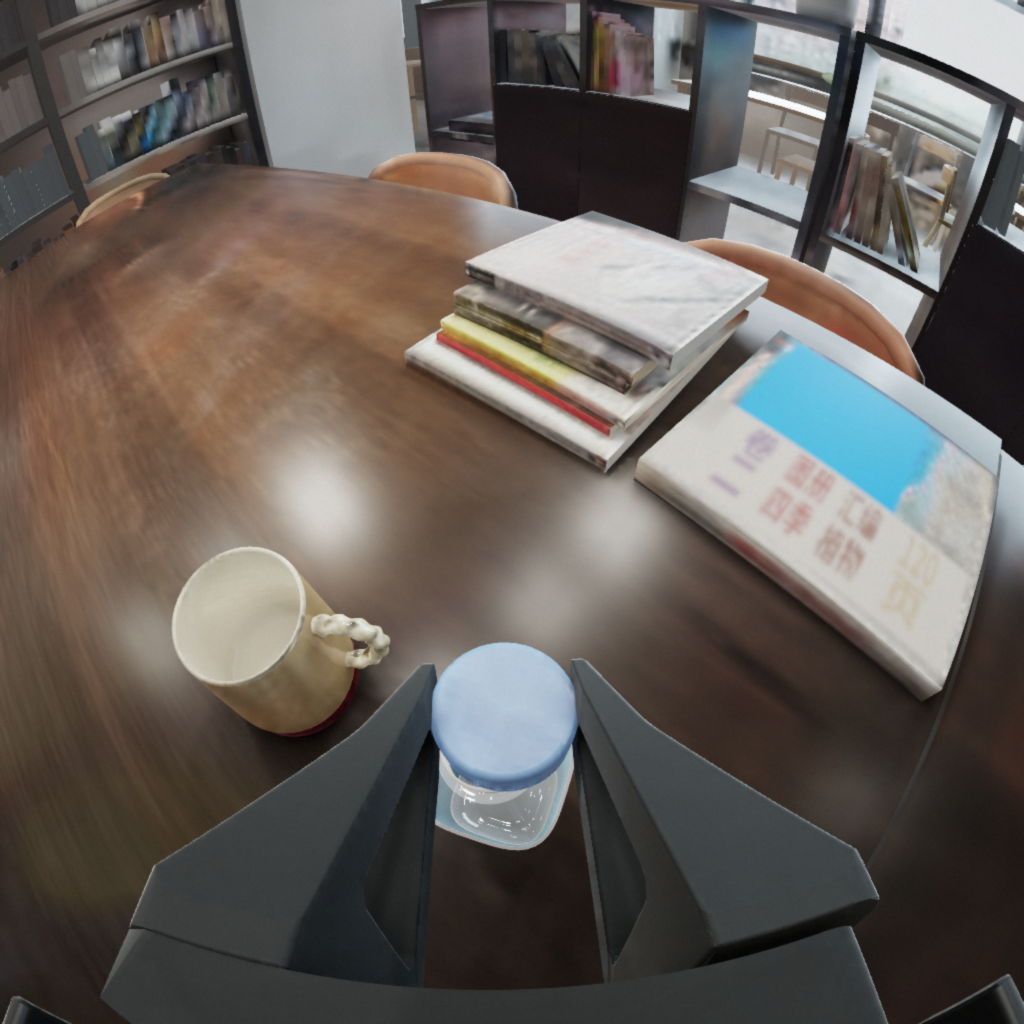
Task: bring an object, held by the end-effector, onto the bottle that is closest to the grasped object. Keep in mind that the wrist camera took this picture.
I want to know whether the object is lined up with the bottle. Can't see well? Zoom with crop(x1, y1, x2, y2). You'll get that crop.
crop(370, 610, 620, 860)
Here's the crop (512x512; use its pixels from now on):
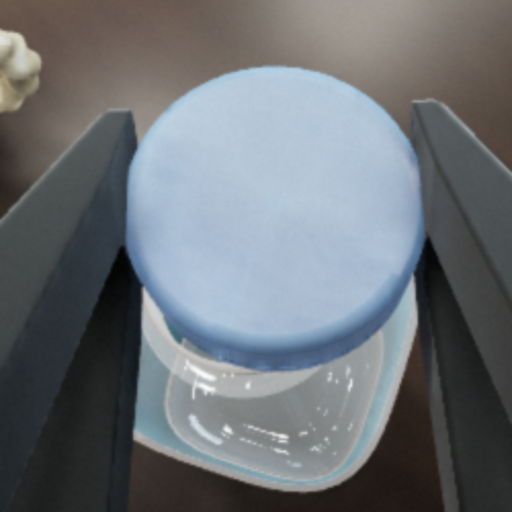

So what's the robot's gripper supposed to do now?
Shift the object 7 mm left and 1 mm toward the top of the picture. Then push it straight on.

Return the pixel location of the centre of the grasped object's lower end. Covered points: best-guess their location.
[277, 238]

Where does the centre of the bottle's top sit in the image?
[235, 272]

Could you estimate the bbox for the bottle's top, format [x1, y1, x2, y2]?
[137, 181, 334, 368]

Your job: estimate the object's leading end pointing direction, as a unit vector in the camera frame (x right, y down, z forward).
[0.01, 0.60, 0.80]

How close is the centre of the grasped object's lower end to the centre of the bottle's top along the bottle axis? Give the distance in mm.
Can't tell exactly when looking along the axis: probably 15 to 31 mm. A look from the side would settle it.

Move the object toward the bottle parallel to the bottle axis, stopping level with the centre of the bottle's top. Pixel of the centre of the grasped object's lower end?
[284, 283]

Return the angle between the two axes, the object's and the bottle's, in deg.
1 deg
